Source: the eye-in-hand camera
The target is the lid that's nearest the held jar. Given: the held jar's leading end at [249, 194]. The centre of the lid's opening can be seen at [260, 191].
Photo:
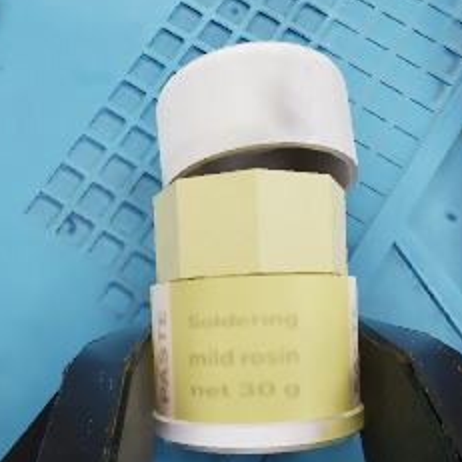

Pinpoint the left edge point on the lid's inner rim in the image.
[172, 203]
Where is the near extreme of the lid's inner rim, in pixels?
[256, 148]
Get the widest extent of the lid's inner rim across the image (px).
181 px
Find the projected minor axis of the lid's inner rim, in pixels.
75 px
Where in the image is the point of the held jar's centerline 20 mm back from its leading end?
[254, 318]
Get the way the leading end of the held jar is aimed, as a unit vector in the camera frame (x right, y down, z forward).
[-0.04, -1.00, -0.04]
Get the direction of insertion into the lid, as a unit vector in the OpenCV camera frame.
[-0.11, -0.98, 0.15]
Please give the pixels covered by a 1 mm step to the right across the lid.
5.6
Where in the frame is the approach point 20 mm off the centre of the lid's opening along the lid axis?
[274, 300]
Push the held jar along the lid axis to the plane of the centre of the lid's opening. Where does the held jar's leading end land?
[246, 168]
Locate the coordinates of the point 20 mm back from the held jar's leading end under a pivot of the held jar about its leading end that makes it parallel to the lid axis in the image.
[263, 315]
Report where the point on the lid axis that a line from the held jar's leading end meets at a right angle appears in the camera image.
[263, 215]
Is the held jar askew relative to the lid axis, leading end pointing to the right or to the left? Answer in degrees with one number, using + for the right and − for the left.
+5
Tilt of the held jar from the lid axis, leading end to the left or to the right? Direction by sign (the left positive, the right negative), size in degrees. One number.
-5
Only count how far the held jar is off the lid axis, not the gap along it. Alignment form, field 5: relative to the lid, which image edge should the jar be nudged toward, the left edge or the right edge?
Right edge
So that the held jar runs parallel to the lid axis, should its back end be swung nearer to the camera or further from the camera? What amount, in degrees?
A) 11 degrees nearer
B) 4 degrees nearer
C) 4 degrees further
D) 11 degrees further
A
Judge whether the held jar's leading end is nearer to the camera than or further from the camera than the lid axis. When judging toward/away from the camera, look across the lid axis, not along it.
nearer
